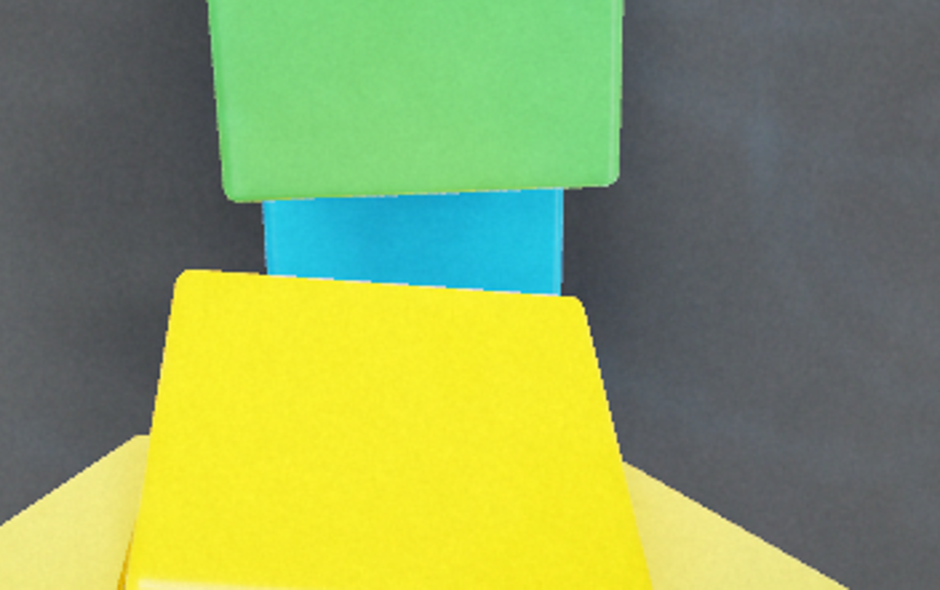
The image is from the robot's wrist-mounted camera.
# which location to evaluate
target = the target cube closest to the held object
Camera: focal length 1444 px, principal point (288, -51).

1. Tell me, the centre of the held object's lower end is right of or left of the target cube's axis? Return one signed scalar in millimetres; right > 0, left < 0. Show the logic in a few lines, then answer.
Leading end at (363, 435), target cube at (413, 214)
Gap along the axis ≈ 33.6 mm
Pushed straight on, it lands at (352, 211)
Its miss has a component of 60.7 px left
Scale that way ≈ 10.06 px/mm
Offset = 60.7 / 10.06 = 6.0 mm
Final answer: -6.0
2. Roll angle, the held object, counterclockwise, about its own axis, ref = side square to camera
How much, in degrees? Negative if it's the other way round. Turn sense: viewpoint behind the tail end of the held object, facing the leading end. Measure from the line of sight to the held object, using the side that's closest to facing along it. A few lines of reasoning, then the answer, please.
Across its leading end, its midline runs from (171, 421) to (556, 448)
Square to the camera, that would run from (171, 436) to (557, 433)
So it's rolled about 6° clockwise
Final answer: -6
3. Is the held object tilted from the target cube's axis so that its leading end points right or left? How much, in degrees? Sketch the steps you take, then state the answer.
Leading end at (363, 435)
10 mm back along its center line: (366, 534)
If it were straight, that would be at (368, 528)
The difference has a component of 3.1 px left
At about 14.01 px/mm, that's 3.1 / 14.01 = 0.2 mm
Its tail end leans asin(0.2 / 10) = 1° that way, so its leading end points right
Final answer: Right, 1°
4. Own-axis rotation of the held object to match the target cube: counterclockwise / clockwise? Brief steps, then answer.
Across its leading end, its midline runs from (171, 421) to (556, 448)
Matched to the target cube, that would run from (171, 437) to (557, 432)
So it's rolled about 6° clockwise
Final answer: Counterclockwise
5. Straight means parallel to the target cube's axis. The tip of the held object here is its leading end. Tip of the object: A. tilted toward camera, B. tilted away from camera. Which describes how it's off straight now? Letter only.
A
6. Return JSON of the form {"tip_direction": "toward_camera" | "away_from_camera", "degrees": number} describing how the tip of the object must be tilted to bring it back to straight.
{"tip_direction": "away_from_camera", "degrees": 3}
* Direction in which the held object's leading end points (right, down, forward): [0.03, -0.40, 0.92]
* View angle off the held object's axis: 42°
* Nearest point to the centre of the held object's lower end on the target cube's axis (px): (442, 438)
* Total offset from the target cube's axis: 6.1 mm
